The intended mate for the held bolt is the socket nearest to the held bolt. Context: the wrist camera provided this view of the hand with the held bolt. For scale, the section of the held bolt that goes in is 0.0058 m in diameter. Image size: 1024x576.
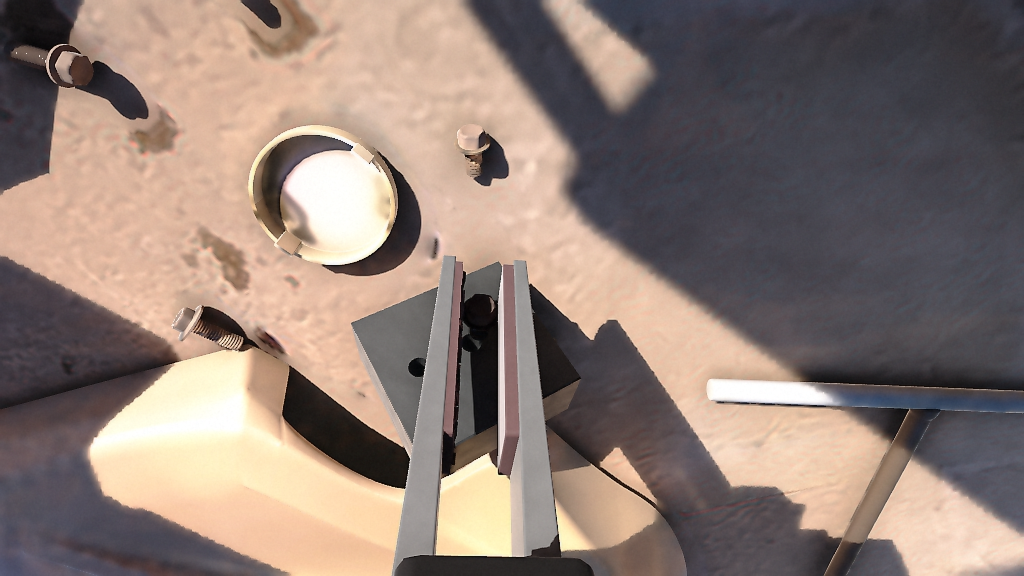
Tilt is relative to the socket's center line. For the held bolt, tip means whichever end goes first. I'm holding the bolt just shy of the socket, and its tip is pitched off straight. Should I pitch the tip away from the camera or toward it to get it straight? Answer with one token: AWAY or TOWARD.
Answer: TOWARD
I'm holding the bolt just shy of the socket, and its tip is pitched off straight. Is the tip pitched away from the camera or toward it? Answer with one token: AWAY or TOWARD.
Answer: AWAY
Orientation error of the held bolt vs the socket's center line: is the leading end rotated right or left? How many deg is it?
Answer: 0.0°
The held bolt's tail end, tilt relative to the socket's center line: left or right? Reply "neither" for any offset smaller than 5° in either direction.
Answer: neither
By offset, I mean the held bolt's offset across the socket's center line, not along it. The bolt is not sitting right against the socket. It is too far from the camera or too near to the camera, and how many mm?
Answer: Too far from the camera, by 2.3 mm.
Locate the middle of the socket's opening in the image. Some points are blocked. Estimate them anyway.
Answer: (471, 342)
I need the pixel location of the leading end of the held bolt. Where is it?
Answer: (478, 333)
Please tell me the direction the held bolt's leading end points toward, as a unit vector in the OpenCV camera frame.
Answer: [-0.09, 0.51, 0.86]
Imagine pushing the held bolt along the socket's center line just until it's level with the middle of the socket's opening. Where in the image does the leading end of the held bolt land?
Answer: (478, 336)
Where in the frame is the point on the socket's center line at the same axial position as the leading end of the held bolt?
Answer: (471, 338)
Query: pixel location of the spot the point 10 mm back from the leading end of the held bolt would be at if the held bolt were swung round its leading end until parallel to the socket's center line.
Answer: (480, 316)
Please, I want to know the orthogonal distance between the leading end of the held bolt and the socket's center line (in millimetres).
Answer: 3.2
